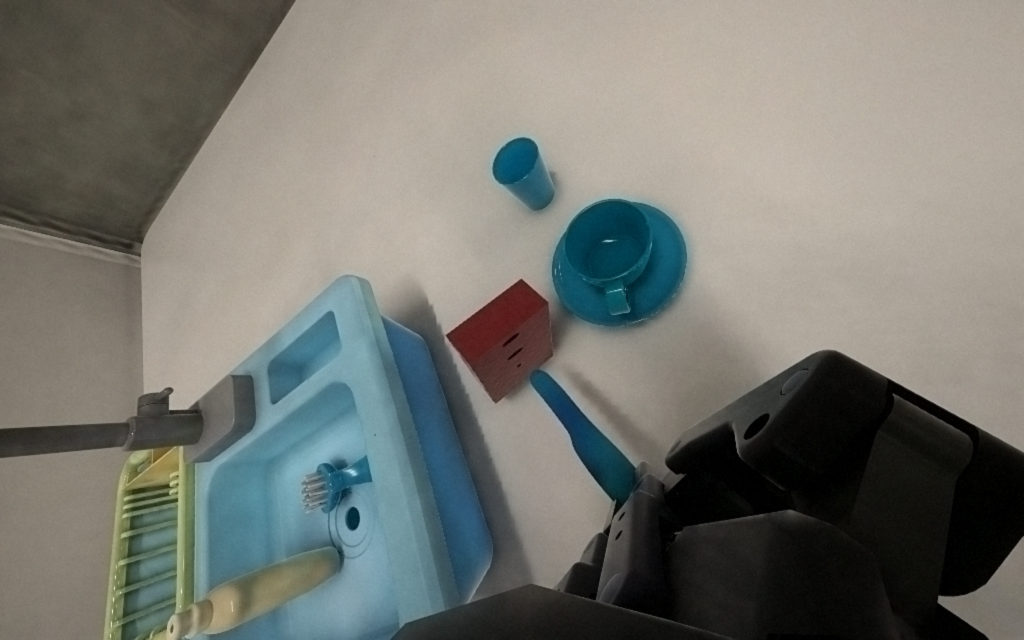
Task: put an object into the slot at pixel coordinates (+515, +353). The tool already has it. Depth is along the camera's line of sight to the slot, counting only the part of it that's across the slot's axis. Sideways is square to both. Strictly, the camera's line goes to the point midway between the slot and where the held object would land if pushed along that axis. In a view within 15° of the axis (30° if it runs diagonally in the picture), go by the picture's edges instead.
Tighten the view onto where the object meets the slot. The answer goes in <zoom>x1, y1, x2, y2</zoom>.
<zoom>470, 320, 600, 450</zoom>
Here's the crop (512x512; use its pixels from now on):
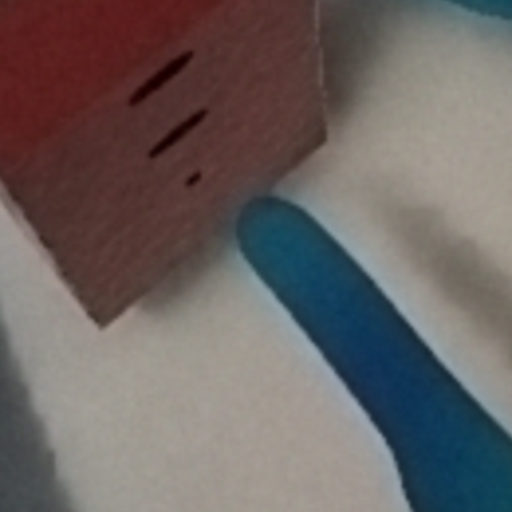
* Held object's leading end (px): (250, 205)
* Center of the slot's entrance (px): (178, 133)
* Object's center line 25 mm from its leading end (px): (341, 313)
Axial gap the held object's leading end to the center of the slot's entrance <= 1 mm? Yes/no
No
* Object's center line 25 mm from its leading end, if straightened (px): (364, 327)
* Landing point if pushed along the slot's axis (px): (164, 113)
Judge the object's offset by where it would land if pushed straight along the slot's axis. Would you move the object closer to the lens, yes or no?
No
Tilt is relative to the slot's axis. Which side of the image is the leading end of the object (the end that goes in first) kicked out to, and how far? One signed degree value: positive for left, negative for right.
-2°
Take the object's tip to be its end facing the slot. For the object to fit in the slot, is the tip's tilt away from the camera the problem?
Yes
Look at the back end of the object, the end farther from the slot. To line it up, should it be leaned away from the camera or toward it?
Away
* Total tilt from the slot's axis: 21°
